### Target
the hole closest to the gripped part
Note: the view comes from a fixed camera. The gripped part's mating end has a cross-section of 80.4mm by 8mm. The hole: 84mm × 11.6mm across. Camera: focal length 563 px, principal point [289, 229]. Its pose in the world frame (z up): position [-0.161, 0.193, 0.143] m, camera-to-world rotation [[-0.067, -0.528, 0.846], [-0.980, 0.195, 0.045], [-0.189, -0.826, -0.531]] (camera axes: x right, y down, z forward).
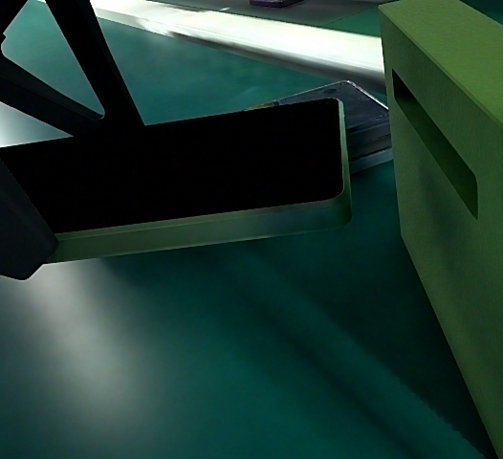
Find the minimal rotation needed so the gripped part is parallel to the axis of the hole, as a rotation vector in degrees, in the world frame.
[-1, 0, 6]
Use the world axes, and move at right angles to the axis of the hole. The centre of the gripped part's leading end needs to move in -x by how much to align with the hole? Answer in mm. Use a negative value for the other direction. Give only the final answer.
0
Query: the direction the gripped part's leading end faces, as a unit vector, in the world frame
[-0.11, -0.99, -0.01]
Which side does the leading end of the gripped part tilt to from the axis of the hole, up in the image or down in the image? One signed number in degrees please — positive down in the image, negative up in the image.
3
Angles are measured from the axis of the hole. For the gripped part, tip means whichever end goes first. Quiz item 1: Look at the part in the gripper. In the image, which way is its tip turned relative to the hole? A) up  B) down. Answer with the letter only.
B
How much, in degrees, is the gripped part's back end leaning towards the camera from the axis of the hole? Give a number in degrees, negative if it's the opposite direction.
-6
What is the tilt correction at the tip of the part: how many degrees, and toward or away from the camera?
6° away from the camera
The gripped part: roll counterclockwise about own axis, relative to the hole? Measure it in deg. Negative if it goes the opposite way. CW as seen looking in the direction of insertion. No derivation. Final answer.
4
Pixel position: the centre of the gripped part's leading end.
[347, 148]
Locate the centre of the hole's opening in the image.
[426, 129]
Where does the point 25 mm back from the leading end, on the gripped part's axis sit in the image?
[261, 160]
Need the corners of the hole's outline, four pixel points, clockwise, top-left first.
[391, 67], [477, 178], [478, 223], [394, 99]
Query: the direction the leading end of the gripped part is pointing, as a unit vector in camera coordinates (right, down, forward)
[0.98, -0.12, -0.13]
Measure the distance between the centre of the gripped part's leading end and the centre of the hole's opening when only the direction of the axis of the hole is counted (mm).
23
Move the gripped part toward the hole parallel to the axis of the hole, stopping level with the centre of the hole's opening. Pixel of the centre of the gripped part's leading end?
[426, 131]
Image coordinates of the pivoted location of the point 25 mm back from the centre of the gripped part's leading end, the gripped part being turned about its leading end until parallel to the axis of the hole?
[261, 165]
